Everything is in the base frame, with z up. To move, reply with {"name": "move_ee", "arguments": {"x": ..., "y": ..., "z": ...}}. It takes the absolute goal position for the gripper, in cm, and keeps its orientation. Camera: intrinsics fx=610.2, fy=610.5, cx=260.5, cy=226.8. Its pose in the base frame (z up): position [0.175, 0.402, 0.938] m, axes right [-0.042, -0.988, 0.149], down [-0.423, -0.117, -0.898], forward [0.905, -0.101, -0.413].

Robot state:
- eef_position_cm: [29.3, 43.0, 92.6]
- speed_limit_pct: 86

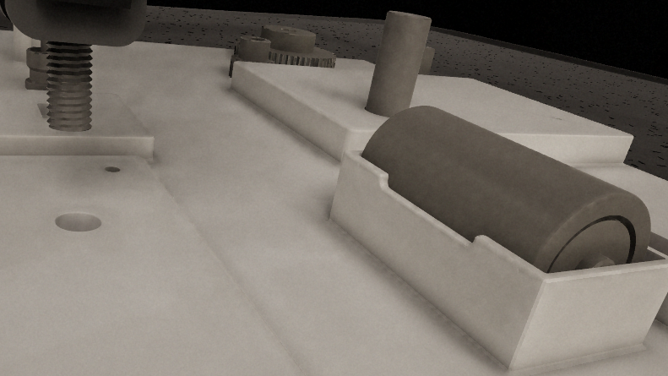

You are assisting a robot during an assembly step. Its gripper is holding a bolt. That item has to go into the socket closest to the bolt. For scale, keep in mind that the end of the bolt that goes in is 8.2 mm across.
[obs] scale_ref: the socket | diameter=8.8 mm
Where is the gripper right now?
[29.3, 43.0, 92.6]
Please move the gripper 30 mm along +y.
{"name": "move_ee", "arguments": {"x": 29.3, "y": 46.0, "z": 92.6}}
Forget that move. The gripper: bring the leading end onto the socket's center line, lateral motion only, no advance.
{"name": "move_ee", "arguments": {"x": 29.1, "y": 42.7, "z": 92.6}}
